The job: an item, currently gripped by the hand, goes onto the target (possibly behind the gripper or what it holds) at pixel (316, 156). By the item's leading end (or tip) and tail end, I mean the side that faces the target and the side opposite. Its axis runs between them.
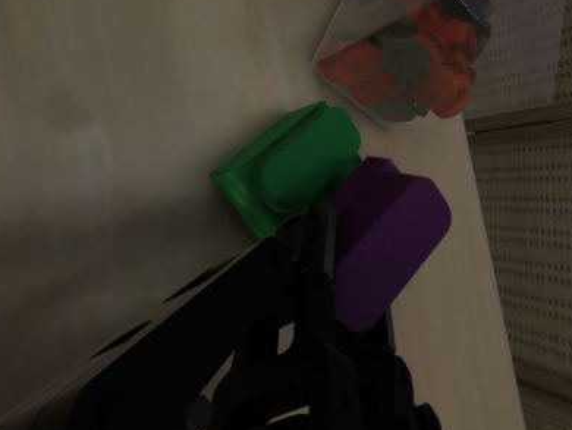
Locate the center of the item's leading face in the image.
(341, 225)
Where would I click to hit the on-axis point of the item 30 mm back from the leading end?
(379, 244)
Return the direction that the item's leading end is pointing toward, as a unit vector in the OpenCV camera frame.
[-0.48, -0.04, 0.88]
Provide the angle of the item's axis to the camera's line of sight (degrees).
33°
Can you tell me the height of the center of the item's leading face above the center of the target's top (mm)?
8 mm
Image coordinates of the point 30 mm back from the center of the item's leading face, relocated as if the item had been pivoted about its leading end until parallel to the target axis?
(387, 231)
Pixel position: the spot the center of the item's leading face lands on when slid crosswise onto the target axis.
(326, 155)
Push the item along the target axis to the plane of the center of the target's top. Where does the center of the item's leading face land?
(330, 224)
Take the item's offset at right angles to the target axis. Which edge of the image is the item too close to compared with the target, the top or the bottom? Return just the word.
bottom
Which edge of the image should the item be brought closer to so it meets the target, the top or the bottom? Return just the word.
top
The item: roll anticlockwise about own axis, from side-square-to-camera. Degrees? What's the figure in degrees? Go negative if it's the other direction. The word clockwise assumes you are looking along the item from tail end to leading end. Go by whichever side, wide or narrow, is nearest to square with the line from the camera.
-22
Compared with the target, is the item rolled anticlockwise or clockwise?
Anticlockwise
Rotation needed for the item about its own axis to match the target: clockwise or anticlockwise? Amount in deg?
Clockwise, 4°
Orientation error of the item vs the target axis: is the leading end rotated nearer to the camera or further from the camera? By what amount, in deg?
Further, 8°
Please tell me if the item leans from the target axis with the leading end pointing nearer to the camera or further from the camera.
Further
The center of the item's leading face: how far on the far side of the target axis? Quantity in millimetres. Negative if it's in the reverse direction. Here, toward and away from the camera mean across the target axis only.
8
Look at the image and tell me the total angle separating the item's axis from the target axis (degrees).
11°
